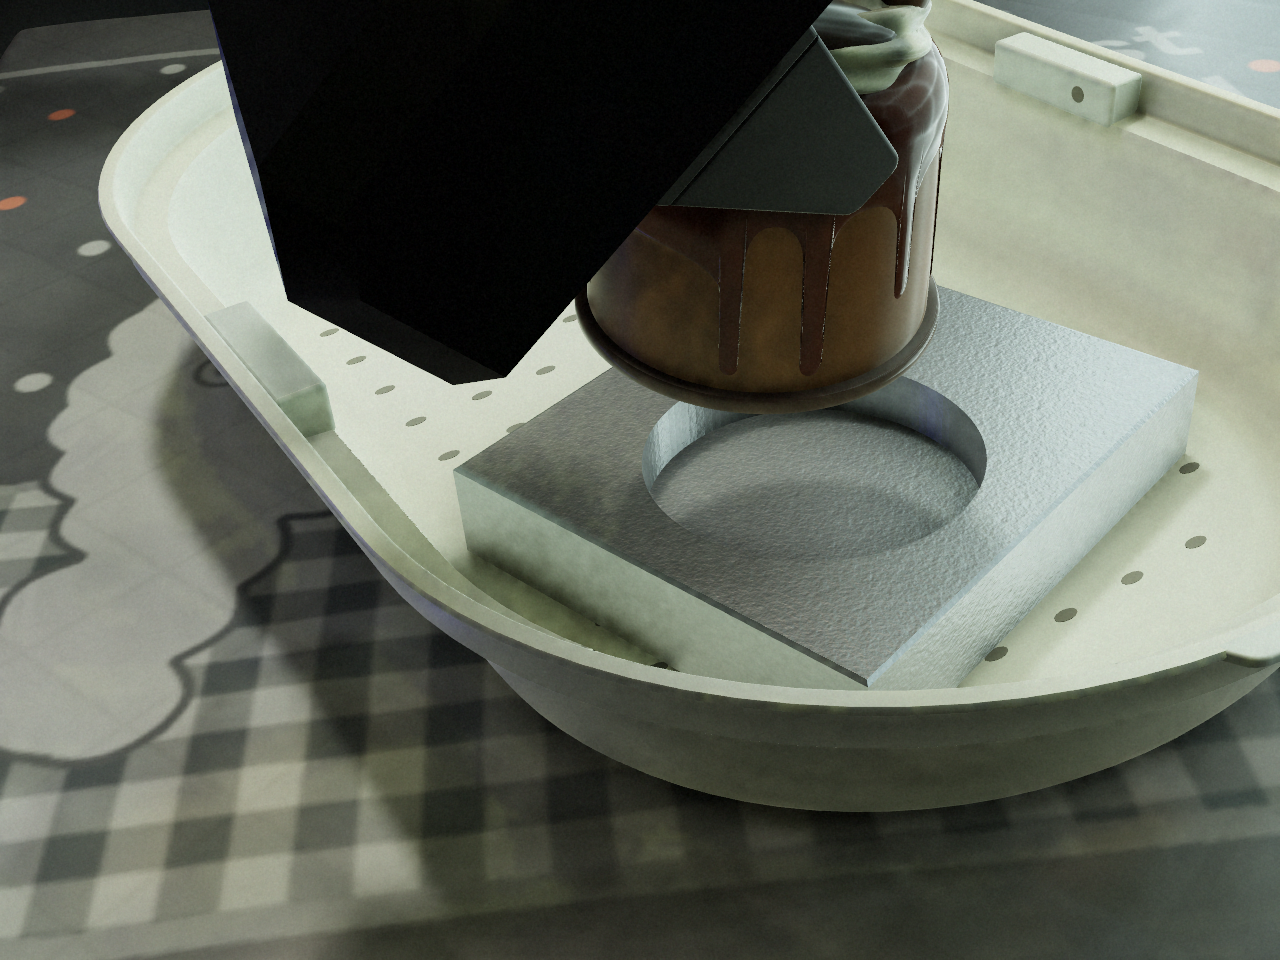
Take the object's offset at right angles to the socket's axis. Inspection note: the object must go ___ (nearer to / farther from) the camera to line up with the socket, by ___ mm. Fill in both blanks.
Farther from, 3 mm
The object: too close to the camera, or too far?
Too close
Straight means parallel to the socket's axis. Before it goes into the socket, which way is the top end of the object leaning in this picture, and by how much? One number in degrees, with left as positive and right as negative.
-4.8°
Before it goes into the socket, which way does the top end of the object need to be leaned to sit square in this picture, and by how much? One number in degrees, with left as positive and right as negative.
4.8°
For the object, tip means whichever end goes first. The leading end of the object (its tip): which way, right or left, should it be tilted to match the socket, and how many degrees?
Right, 4.8°
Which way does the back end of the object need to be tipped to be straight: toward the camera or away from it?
The back end needs to be tipped away from the camera.
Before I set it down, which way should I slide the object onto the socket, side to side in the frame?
Right
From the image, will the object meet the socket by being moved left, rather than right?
No
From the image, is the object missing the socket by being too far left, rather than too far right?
Yes
